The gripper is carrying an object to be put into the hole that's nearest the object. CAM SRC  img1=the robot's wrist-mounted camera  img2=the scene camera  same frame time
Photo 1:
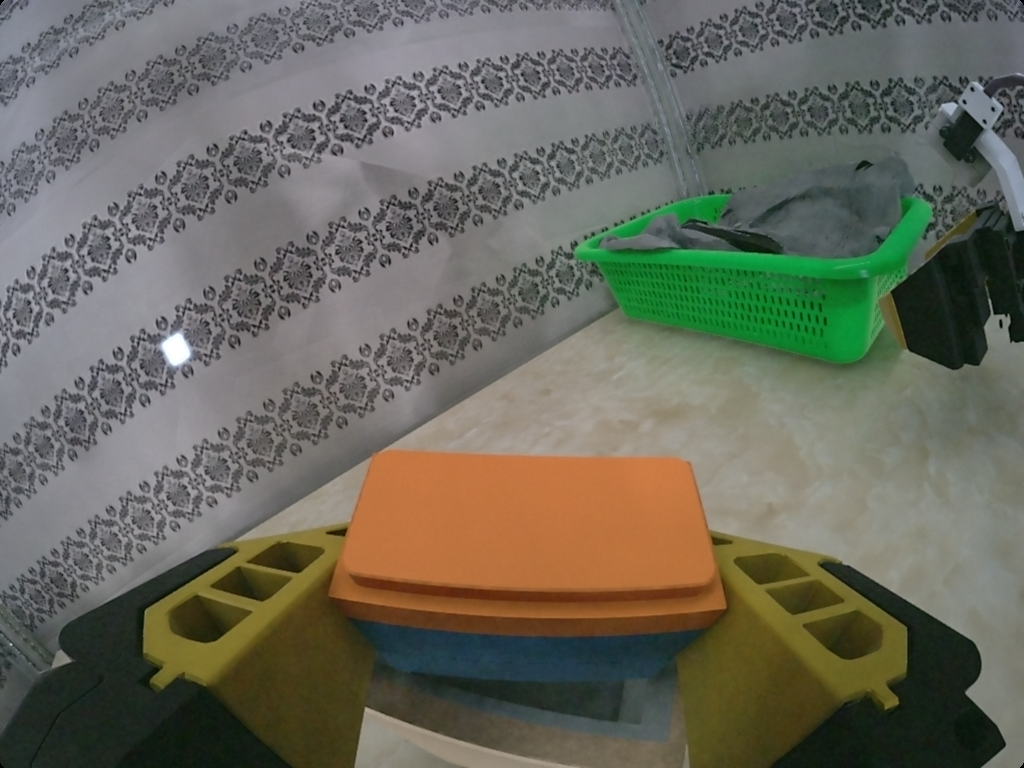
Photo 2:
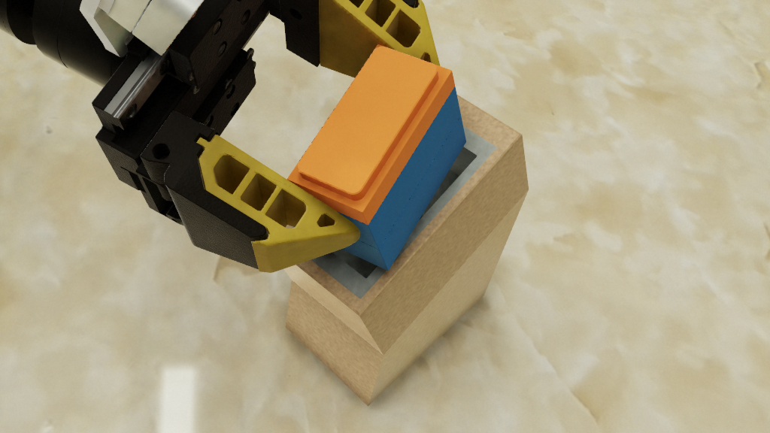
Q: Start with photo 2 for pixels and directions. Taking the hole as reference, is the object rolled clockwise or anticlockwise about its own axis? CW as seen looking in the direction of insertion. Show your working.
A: Across its leading end, its midline runs from (353, 255) to (432, 128)
Matched to the hole, that would run from (340, 247) to (445, 135)
So it's rolled about 12° anticlockwise
=> anticlockwise
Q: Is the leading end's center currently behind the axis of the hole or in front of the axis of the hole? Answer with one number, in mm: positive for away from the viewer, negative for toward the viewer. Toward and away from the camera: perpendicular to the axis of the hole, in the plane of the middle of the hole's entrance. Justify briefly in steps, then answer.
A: Photo 2: leading end at (394, 190), hole at (389, 192)
Photo 1: leading end at (525, 623), hole at (524, 639)
Let g be the gap along the axis, d the offset away from photo 2's camera, and s the offset to the right in photo 2
s ≈ 2.0 mm
In photo 2 it looks 0.2 mm out along the axis: 0.52 g + 0.86 d = 0.2
In photo 1 it looks 4.3 mm out along the axis: 0.29 g - 0.75 d + 0.59 s = 4.3
Solving: g = 4.4 mm, d = -2.4 mm
=> -2.4
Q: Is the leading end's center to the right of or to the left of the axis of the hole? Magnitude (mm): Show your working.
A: Leading end at (394, 190), hole at (389, 192)
Gap along the axis ≈ 4.4 mm
Pushed straight in, it lands at (396, 195)
Its miss has a component of 5.0 px to the right
Scale that way ≈ 2.47 px/mm
Offset = 5.0 / 2.47 = 2.0 mm
=> right, 2.0 mm
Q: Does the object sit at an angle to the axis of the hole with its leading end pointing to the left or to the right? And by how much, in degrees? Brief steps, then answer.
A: Leading end at (394, 190)
50 mm back along its center line: (369, 120)
If it were straight, that would be at (367, 121)
The difference has a component of 1.8 px to the right
At about 2.84 px/mm, that's 1.8 / 2.84 = 0.6 mm
Its rear end leans asin(0.6 / 50) = 1° that way, so its leading end points to the left
=> left, 1 deg
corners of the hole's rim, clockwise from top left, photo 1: (427, 553), (656, 602), (640, 725), (380, 662)
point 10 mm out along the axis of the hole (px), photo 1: (525, 628)
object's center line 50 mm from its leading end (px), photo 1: (530, 523)
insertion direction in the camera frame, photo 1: [0.00, 0.77, 0.64]
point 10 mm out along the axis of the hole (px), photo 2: (385, 180)
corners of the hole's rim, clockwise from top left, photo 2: (411, 113), (477, 155), (366, 278), (302, 229)
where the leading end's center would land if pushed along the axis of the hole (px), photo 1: (525, 628)
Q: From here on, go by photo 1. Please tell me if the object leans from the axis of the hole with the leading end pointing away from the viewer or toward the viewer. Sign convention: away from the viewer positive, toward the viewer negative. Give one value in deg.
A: 0
